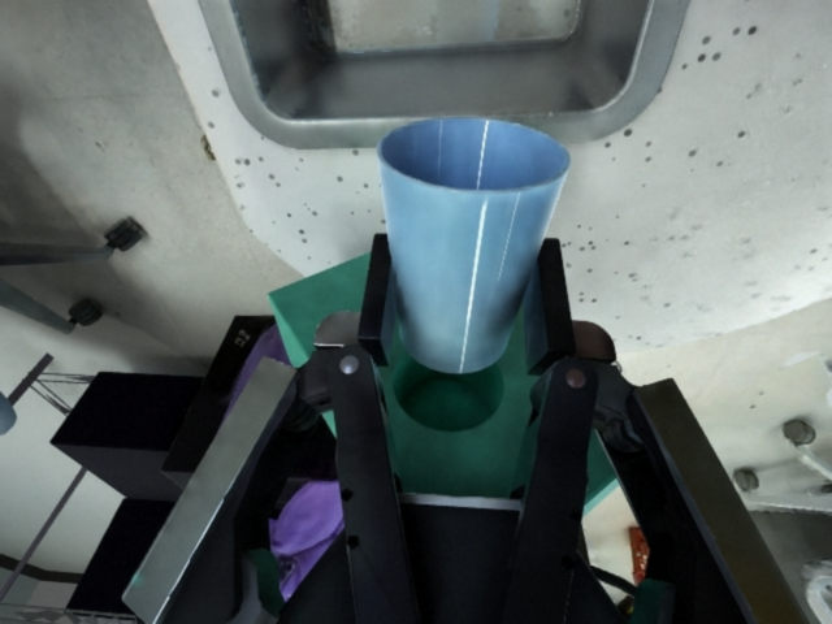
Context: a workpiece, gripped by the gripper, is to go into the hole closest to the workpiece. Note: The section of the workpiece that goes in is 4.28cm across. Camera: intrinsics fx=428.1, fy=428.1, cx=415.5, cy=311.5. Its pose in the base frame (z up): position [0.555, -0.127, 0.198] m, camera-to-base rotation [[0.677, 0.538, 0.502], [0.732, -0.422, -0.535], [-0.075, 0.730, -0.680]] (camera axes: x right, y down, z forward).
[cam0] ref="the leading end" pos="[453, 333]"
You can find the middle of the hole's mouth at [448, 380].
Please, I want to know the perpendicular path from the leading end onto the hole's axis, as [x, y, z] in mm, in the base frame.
[0.0, -0.1, 3.1]

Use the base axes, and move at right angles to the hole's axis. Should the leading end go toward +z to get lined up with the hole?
yes

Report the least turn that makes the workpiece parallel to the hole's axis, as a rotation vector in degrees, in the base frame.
[4, 4, 0]

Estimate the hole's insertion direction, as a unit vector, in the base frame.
[0.72, -0.69, 0.00]

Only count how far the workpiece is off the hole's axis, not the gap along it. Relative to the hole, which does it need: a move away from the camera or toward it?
toward

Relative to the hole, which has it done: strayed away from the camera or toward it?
away

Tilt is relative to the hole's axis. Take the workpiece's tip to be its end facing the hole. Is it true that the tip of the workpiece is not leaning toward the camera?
No

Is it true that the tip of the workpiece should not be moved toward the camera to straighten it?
Yes

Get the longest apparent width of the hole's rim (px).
112

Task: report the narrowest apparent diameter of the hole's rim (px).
93

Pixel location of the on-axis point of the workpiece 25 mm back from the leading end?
[459, 277]

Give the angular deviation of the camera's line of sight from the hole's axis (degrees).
34

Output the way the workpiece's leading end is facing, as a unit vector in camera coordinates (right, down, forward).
[-0.01, 0.75, 0.67]

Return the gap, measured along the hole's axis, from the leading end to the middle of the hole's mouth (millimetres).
24.6

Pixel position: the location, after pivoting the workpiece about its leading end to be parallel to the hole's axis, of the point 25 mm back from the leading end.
[459, 282]

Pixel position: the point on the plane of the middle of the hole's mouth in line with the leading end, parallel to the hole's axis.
[448, 373]

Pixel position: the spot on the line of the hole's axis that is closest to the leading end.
[452, 340]
